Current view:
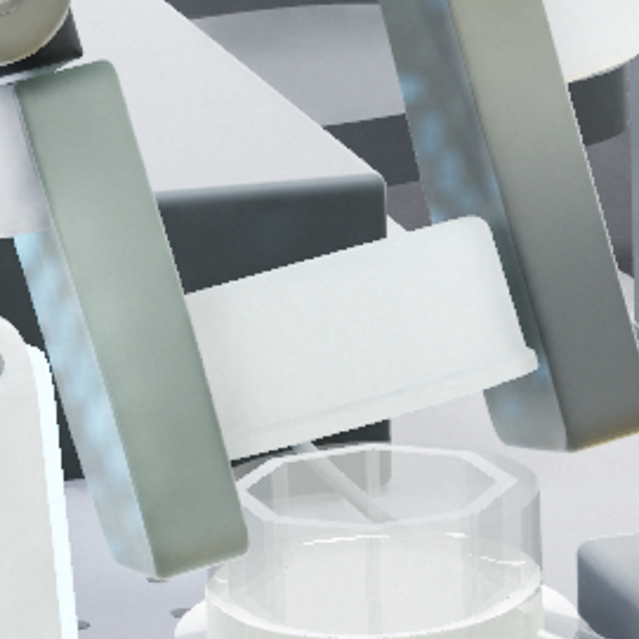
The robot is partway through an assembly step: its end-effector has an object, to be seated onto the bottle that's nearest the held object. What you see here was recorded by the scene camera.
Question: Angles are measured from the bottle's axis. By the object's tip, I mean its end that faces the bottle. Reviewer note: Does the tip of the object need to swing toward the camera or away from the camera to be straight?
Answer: The tip needs to swing 13° away from the camera.
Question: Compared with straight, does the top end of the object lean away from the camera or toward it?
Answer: away
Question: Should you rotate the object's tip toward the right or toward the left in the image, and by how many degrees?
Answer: Toward the left, 13°
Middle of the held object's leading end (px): (358, 417)
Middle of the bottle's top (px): (371, 485)
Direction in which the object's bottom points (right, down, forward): [0.27, 0.96, 0.03]
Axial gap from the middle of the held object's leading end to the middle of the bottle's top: 5.3 mm
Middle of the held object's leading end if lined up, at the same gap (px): (368, 417)
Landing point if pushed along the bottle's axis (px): (361, 484)
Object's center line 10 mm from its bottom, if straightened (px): (353, 287)
